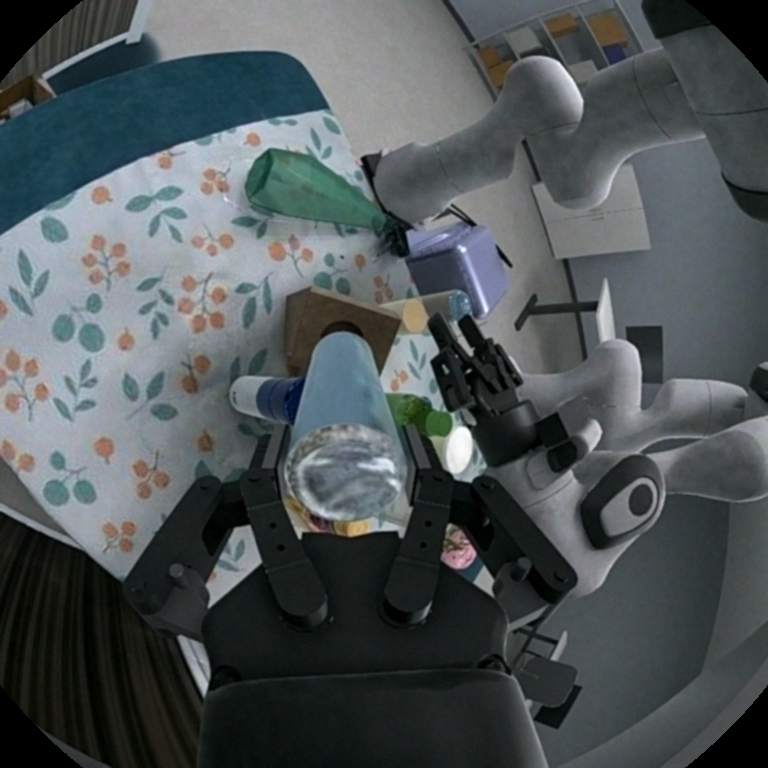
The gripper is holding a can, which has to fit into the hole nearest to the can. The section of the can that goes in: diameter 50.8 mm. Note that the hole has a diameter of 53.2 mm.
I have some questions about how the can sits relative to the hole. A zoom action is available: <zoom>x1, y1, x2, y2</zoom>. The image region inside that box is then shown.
<zoom>170, 200, 510, 540</zoom>
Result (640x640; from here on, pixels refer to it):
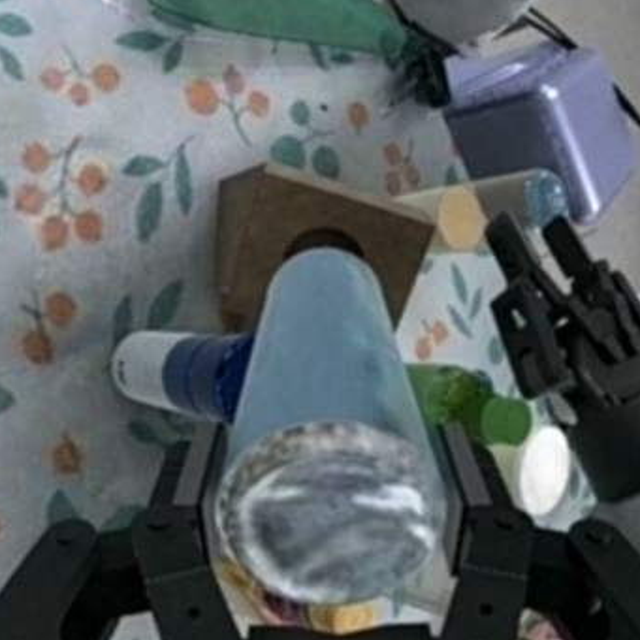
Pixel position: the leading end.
(324, 303)
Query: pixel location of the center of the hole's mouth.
(323, 268)
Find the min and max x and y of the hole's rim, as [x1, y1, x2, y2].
[280, 226, 365, 308]
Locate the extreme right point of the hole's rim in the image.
(366, 266)
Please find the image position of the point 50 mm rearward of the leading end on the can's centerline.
(325, 352)
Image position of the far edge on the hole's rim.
(324, 308)
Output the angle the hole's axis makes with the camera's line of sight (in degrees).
17.4°
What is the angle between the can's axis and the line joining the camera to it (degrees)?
20.6°
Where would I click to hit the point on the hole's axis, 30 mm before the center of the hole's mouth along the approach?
(324, 283)
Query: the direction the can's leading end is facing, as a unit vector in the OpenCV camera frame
[-0.12, -0.41, 0.90]
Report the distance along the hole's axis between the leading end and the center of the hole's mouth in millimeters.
Can't tell exactly from this far: probably 109 to 150 mm. A closer look would help.
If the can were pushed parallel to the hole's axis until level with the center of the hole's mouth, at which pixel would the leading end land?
(322, 236)
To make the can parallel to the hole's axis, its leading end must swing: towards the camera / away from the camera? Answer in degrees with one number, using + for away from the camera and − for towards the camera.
0.0
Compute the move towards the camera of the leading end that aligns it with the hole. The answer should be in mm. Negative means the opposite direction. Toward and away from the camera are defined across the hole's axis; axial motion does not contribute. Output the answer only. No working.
-20.5
